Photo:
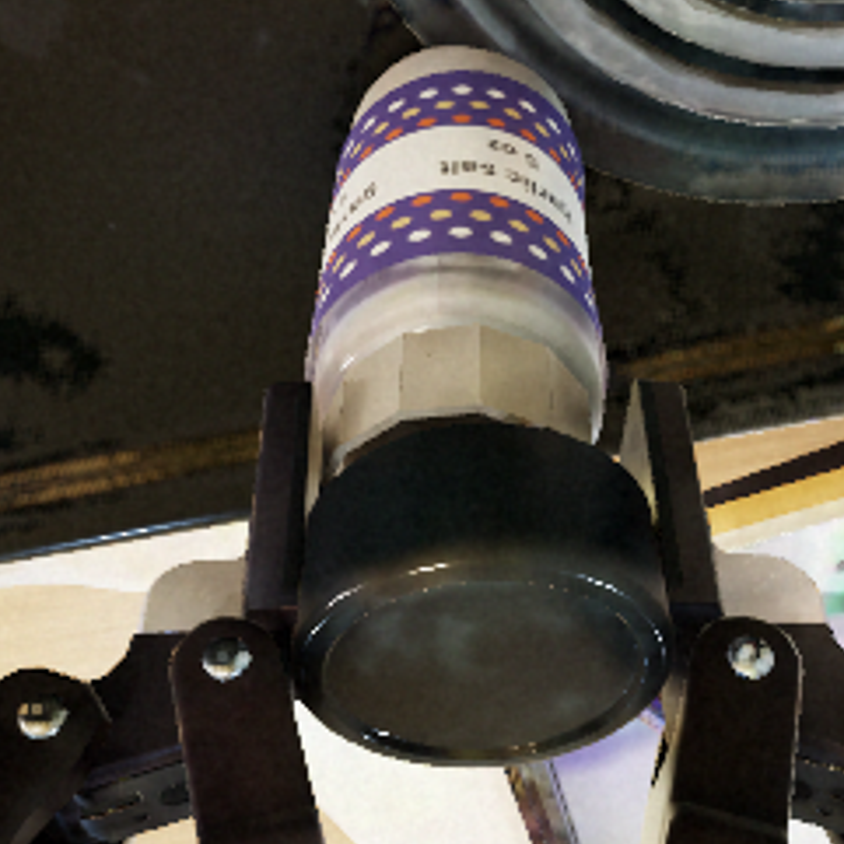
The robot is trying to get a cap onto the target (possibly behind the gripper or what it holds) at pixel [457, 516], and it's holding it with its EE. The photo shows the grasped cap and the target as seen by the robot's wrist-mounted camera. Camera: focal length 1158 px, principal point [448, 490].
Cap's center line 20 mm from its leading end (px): [485, 672]
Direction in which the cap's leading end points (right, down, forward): [-0.01, -0.74, 0.67]
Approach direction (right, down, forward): [0.01, -0.68, 0.73]
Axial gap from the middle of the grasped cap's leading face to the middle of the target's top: 7.9 mm

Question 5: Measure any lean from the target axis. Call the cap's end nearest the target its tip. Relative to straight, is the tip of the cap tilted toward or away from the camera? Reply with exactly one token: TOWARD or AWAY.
TOWARD
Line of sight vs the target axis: 44 deg

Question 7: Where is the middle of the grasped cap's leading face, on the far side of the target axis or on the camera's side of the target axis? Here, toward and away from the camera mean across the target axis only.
Camera's side

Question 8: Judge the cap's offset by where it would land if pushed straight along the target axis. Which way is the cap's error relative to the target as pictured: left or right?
Right

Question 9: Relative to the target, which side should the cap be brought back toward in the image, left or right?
Left
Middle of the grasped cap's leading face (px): [481, 540]
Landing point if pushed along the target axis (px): [480, 498]
